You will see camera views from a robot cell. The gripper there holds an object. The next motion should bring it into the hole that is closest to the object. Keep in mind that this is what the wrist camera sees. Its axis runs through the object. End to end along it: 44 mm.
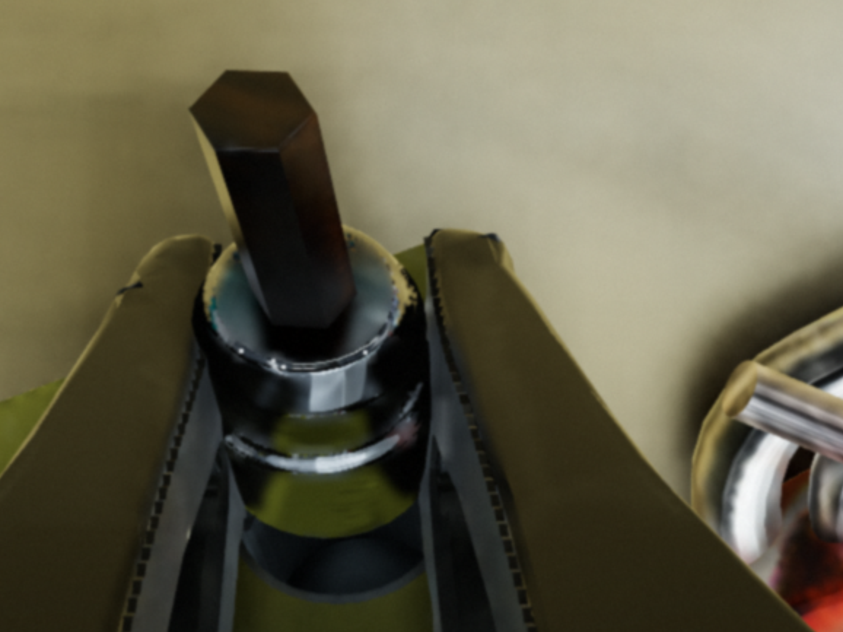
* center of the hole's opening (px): (337, 499)
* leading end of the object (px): (325, 446)
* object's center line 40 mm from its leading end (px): (268, 148)
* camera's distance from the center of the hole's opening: 11.9 cm

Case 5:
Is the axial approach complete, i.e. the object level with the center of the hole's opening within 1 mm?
no
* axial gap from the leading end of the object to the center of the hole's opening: 10 mm
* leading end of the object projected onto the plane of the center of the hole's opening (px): (340, 500)
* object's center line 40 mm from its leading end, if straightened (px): (226, 109)

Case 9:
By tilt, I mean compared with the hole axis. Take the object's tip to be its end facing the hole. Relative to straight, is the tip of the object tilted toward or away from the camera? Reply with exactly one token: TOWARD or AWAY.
AWAY

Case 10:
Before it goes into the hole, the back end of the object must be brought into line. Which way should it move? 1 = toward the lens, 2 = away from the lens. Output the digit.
2

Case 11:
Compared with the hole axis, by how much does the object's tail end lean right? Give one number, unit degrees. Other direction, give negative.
2

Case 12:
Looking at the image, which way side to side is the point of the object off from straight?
Left
